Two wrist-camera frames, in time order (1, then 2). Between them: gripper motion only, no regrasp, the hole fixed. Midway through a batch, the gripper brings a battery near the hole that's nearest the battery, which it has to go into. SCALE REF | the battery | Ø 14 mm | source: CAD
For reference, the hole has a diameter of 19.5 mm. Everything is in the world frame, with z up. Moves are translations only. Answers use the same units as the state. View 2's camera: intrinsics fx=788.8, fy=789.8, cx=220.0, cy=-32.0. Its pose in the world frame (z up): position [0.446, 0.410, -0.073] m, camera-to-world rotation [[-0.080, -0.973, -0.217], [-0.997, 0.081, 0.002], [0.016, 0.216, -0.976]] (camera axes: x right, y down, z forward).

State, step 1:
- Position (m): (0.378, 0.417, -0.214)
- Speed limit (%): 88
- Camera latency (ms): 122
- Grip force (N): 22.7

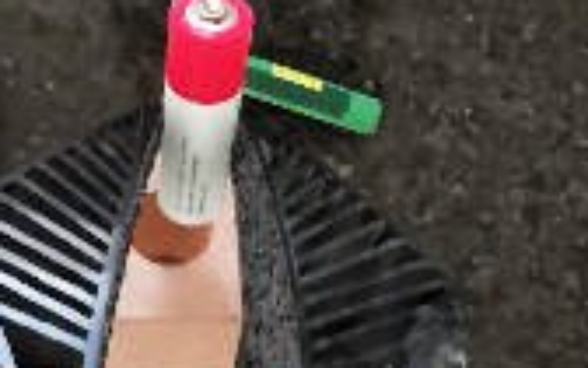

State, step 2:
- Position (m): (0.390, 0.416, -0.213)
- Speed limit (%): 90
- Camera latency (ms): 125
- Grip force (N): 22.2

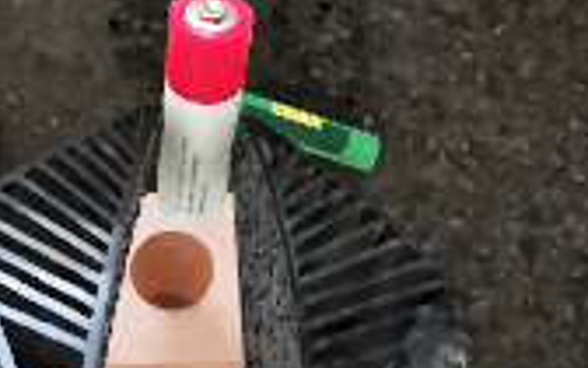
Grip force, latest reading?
22.2 N

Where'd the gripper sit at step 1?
(0.378, 0.417, -0.214)

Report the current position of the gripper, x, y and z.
(0.390, 0.416, -0.213)
